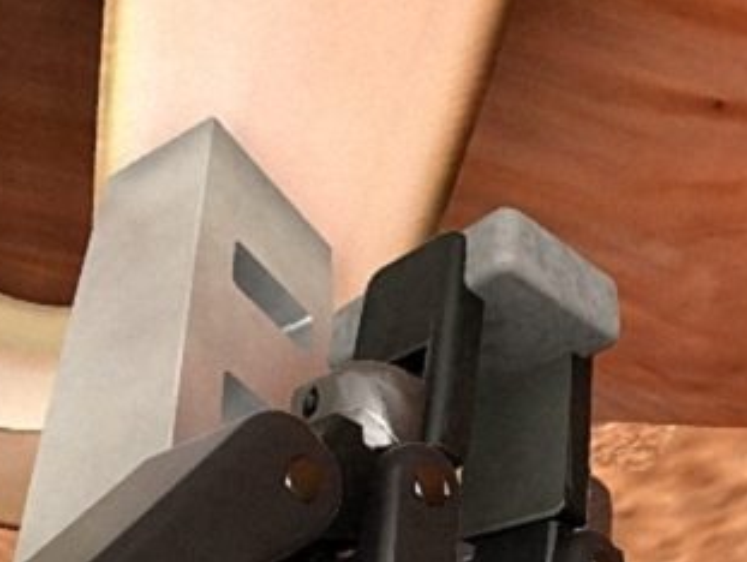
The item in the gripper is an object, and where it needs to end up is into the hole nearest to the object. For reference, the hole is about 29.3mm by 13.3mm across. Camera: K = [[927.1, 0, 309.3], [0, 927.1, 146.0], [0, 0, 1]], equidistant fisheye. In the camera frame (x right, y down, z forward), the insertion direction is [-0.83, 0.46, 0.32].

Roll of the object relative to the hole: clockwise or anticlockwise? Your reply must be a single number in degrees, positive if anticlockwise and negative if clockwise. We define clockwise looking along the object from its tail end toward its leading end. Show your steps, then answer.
Across its leading end, its midline runs from (380,401) to (386,345)
Matched to the hole, that would run from (380,401) to (387,345)
So it's rolled about 1° anticlockwise
Answer: 1
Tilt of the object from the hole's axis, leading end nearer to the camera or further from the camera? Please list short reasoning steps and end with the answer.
If it were straight, the object would be seen about 69° from end-on
It's seen about 49° from end-on
Its tail end leans 69 - 49 = 20° nearer to the camera, so its leading end points further from the camera
Answer: Further
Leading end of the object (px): (383,373)
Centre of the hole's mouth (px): (270,435)
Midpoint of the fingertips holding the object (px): (481,297)
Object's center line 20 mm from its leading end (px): (465,329)
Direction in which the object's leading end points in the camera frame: [-0.61, 0.50, 0.61]
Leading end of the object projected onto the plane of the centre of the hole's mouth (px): (264,423)
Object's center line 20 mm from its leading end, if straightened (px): (485,328)
